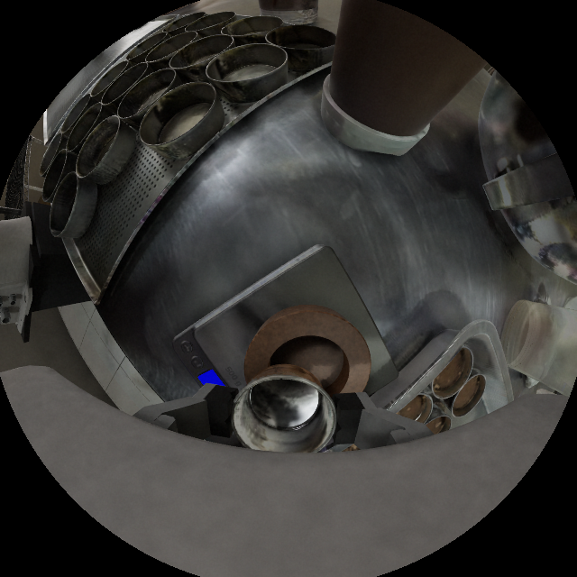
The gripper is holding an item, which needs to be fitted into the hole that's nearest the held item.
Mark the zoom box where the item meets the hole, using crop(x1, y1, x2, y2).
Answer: crop(210, 290, 410, 490)
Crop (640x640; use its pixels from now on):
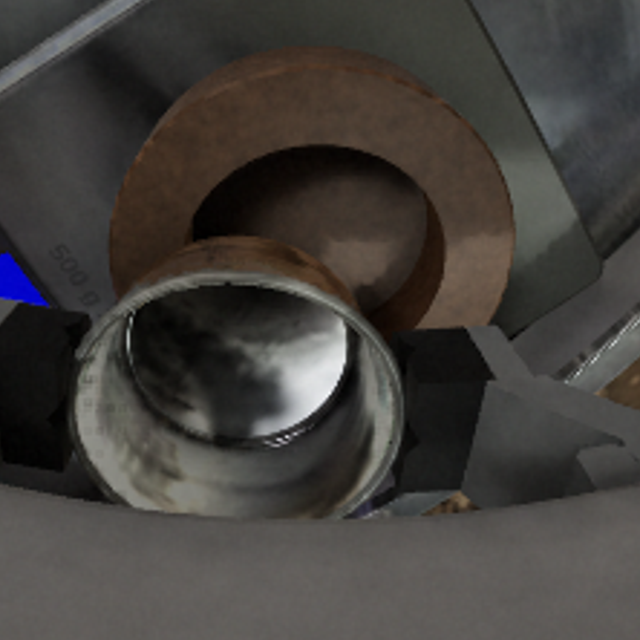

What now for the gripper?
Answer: Swing the item's back end 10° further from the camera, pivoting on its leading end. Shift the item 12 mm to the right and 10 mm nearer to the camera. Then slide it straight in.

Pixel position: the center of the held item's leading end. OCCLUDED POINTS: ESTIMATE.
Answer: (238, 349)

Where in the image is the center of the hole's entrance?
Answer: (315, 269)

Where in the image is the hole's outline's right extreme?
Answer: (445, 261)

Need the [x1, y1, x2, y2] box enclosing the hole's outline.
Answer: [182, 145, 445, 372]

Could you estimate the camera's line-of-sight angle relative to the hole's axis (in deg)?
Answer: 29

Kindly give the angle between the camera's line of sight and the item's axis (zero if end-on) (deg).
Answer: 26

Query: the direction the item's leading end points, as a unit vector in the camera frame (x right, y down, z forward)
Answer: [0.01, 0.09, 1.00]

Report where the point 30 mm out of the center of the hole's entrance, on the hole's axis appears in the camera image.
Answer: (329, 382)

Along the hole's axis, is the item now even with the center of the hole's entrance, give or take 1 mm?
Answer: no

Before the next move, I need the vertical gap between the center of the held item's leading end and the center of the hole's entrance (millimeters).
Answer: 8

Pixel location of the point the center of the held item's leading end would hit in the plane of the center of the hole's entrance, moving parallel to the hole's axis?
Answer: (241, 320)

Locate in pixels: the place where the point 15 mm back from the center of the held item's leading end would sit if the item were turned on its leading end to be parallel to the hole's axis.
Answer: (233, 409)
